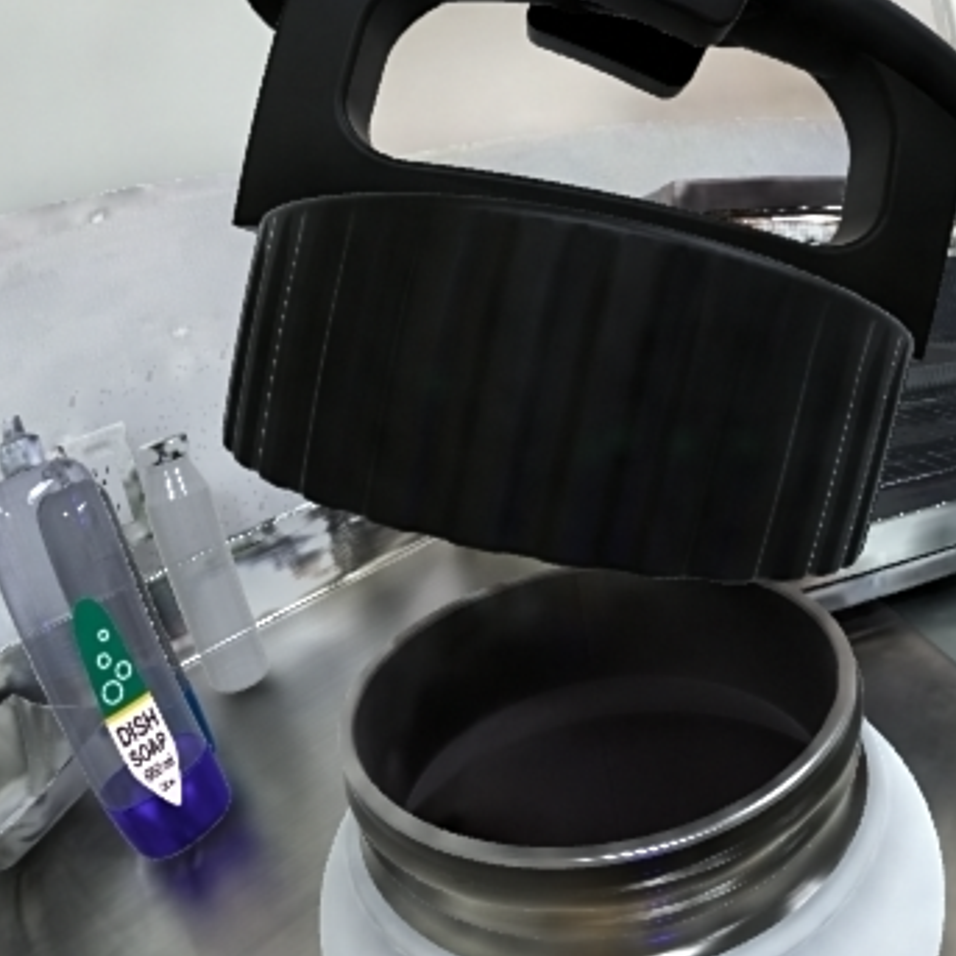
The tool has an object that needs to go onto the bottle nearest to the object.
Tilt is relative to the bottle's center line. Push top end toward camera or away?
toward
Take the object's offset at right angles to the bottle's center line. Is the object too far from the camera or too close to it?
Too far from the camera, by 6.0 mm.
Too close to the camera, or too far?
Too far.
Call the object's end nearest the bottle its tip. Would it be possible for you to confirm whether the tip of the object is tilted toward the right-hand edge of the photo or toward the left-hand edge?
It is tilted toward the left-hand edge.
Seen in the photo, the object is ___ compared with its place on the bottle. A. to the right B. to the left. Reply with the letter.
B
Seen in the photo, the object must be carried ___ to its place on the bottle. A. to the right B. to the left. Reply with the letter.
A
